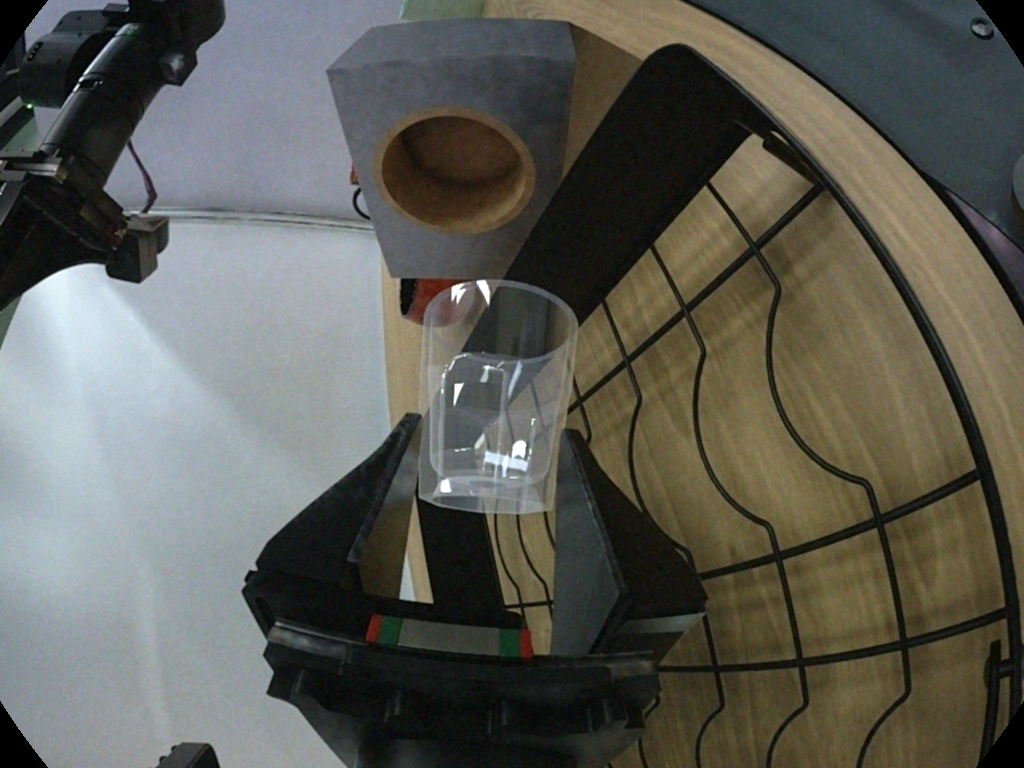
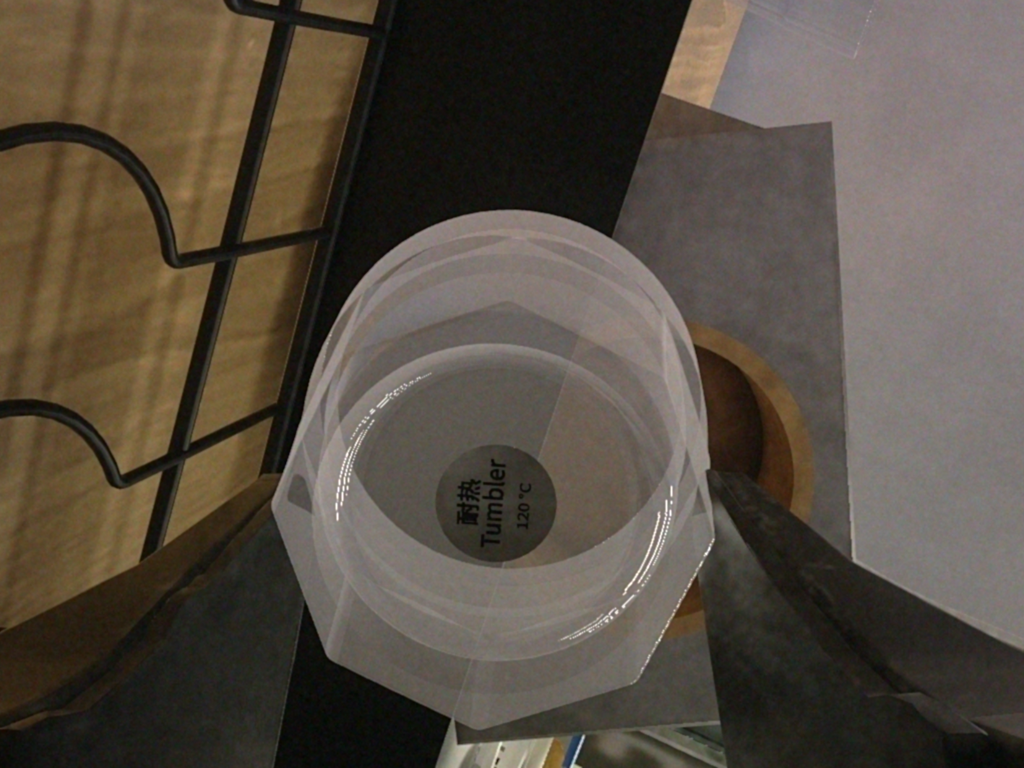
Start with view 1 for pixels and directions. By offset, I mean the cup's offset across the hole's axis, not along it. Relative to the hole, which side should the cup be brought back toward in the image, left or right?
Left

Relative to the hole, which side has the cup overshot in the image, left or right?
Right

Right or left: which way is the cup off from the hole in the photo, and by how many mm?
Right, 30 mm

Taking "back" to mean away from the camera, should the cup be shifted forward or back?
forward
